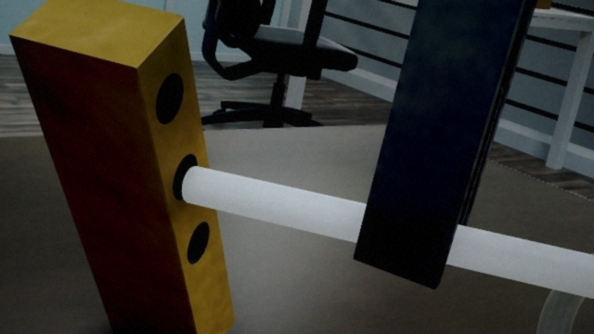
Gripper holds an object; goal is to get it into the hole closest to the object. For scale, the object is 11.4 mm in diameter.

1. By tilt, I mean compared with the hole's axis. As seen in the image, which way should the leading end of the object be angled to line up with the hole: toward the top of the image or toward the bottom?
top
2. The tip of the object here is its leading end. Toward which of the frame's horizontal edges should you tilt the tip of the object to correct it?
Toward the top edge
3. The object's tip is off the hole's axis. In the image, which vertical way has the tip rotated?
Down
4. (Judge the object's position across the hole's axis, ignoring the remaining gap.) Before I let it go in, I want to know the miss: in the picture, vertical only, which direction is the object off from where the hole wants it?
Down
